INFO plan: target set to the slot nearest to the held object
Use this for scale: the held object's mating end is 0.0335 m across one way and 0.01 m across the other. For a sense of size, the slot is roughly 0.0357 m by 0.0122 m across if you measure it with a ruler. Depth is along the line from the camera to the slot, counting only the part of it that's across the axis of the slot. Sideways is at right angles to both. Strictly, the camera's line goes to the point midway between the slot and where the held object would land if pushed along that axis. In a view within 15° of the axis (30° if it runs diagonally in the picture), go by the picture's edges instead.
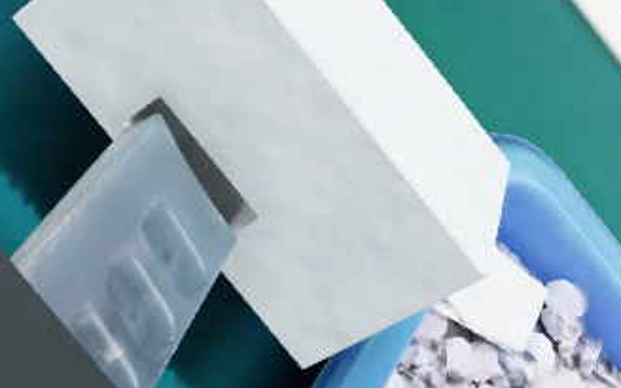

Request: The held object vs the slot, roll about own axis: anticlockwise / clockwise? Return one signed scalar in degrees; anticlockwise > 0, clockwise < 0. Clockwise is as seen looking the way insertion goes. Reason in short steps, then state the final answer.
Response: Across its leading end, its midline runs from (141, 120) to (220, 247)
Matched to the slot, that would run from (132, 125) to (229, 243)
So it's rolled about 8° clockwise
Final answer: -8
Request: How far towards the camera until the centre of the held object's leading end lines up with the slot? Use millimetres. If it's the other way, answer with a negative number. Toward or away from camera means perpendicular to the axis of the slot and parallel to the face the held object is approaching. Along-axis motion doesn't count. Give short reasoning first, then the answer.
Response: Leading end at (181, 184), slot at (190, 170)
Gap along the axis ≈ 12.0 mm
Pushed straight in, it lands at (198, 160)
Its miss has a component of 12.0 px nearer to the camera
Scale that way ≈ 3.76 px/mm
Offset = 12.0 / 3.76 = 3.2 mm
Final answer: -3.2
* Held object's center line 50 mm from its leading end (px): (94, 306)
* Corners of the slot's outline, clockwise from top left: (122, 123), (160, 95), (259, 217), (220, 241)
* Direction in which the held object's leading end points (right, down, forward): [0.36, -0.42, 0.84]
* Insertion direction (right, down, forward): [0.36, -0.42, 0.83]
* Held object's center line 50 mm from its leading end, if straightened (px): (94, 307)
